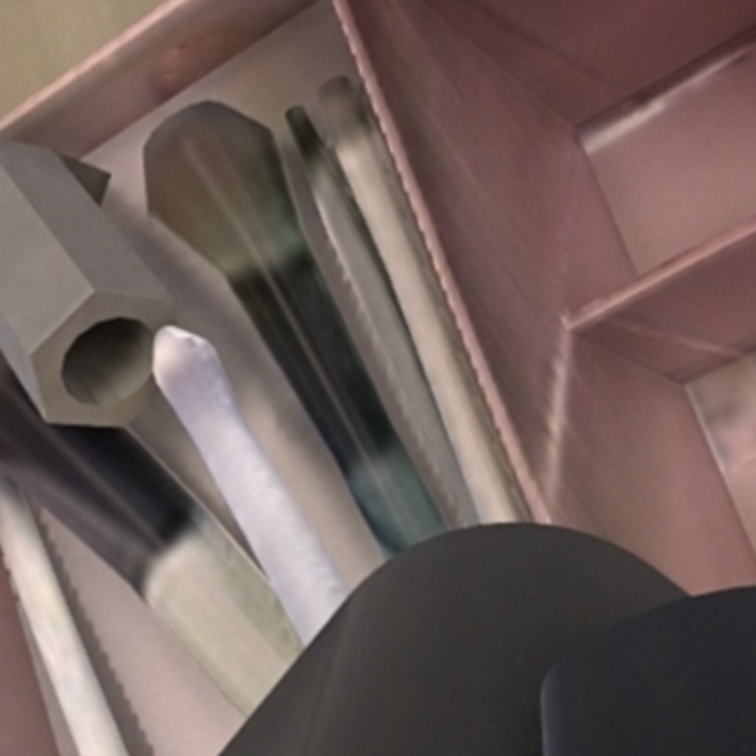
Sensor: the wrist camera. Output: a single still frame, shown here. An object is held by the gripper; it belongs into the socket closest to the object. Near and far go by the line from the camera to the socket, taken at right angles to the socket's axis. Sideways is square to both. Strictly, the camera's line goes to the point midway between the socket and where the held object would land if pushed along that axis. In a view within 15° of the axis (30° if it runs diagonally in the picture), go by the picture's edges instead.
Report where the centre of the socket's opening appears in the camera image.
(110,362)
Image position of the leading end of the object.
(168,338)
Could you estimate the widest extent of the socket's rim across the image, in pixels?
105
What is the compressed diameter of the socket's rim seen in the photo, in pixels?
79
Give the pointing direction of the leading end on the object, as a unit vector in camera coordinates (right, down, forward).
[-0.35, -0.56, 0.75]
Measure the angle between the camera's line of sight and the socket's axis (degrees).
40.3
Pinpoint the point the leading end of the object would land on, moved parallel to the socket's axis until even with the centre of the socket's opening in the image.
(158,326)
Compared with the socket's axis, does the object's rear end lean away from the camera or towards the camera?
Towards
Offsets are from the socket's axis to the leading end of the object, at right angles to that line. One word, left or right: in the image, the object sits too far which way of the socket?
right
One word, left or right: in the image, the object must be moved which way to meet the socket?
left
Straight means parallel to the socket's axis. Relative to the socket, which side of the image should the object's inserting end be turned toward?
Left
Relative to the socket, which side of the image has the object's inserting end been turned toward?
Right
